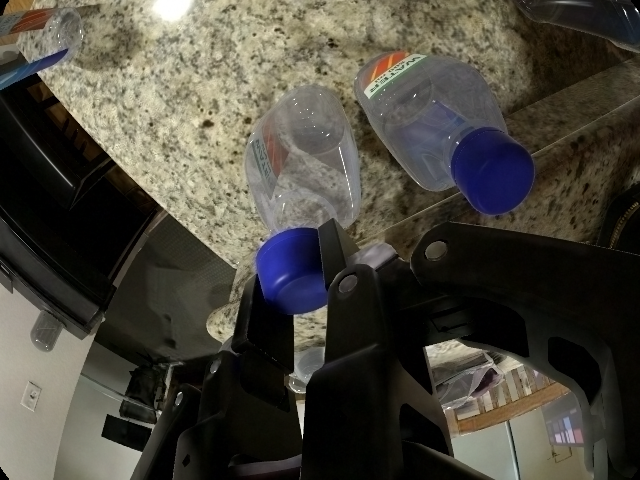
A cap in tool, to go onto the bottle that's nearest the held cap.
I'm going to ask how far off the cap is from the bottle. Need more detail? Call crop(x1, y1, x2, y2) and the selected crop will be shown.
crop(220, 170, 360, 310)
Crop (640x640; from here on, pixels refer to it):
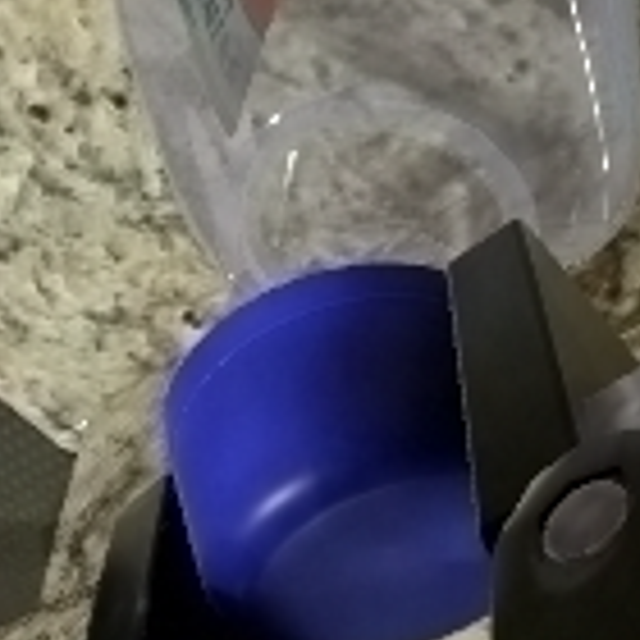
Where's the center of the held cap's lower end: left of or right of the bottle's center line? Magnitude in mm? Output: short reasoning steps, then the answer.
Leading end at (341, 396), bottle at (363, 339)
Gap along the axis ≈ 6.9 mm
Pushed straight on, it lands at (346, 340)
Its miss has a component of 16.6 px left
Scale that way ≈ 11.32 px/mm
Offset = 16.6 / 11.32 = 1.5 mm
Answer: Left, 1.5 mm
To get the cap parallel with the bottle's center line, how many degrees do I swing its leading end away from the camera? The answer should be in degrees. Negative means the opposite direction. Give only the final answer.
3
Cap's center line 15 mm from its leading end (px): (393, 537)
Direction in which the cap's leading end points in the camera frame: [-0.32, -0.69, 0.65]
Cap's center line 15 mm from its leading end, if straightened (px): (328, 536)
